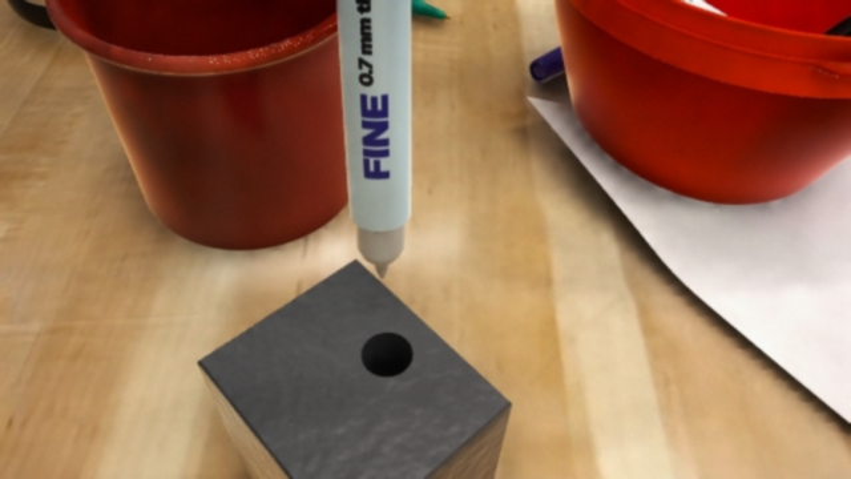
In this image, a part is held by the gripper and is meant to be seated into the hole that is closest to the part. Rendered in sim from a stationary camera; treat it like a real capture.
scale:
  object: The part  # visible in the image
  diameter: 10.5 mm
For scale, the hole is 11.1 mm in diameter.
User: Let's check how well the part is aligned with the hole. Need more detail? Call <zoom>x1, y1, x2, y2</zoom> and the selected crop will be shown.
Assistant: <zoom>270, 80, 630, 440</zoom>
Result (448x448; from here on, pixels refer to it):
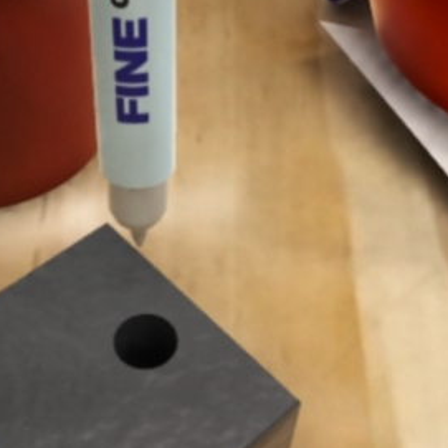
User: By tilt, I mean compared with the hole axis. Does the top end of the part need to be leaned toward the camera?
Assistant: Yes
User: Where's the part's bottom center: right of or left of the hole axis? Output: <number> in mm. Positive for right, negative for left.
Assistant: -0.3
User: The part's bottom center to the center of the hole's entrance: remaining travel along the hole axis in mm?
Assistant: 27.1 mm
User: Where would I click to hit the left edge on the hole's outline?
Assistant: [113, 342]
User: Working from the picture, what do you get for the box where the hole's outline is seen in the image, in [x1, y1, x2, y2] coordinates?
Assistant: [113, 313, 177, 369]
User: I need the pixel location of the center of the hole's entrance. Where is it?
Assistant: [145, 340]
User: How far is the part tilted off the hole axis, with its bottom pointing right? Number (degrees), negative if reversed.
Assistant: -1
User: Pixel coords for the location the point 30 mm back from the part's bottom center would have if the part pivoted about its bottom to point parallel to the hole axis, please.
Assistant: [133, 93]
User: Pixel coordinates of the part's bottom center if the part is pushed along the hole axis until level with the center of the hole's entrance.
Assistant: [143, 342]
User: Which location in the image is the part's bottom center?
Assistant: [139, 245]
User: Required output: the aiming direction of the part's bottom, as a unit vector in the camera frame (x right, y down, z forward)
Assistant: [-0.02, 0.78, 0.62]
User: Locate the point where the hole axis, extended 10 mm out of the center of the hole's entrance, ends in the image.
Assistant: [144, 308]
